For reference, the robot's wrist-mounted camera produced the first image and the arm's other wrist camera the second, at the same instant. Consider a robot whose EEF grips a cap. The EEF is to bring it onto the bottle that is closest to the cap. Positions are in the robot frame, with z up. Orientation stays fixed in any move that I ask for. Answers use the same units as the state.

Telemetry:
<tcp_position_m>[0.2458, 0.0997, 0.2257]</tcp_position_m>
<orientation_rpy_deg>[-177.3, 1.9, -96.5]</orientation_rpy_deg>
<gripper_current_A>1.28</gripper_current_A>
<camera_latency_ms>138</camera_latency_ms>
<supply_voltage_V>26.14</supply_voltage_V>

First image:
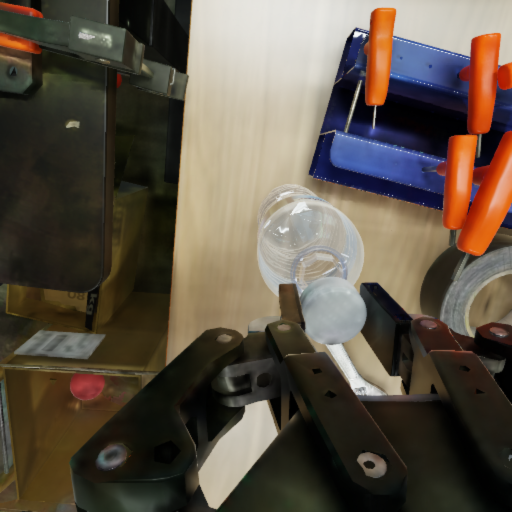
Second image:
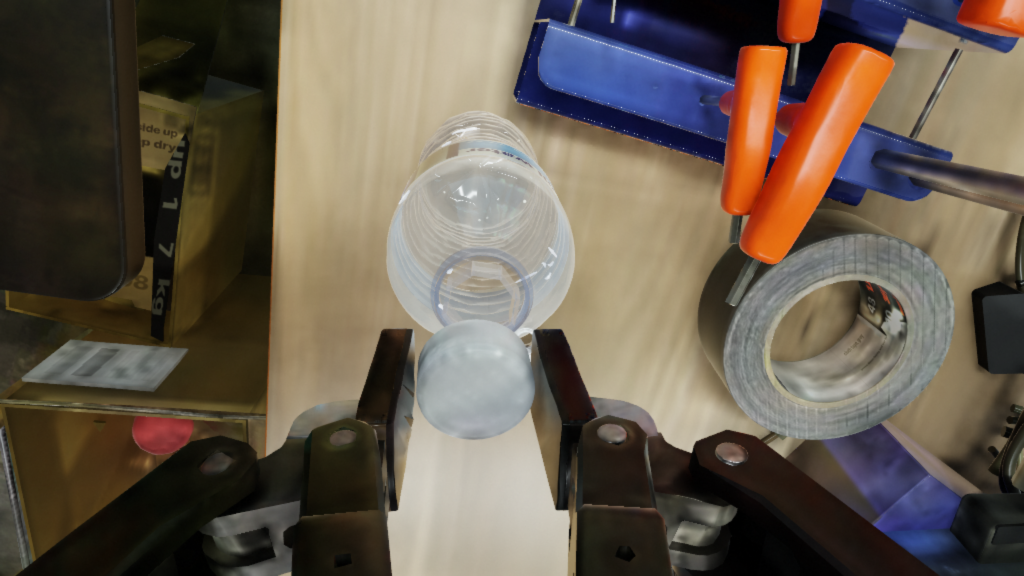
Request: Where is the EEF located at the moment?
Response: [0.2458, 0.0997, 0.2257]
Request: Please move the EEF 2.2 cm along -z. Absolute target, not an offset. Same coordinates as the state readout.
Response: [0.2458, 0.0997, 0.2037]
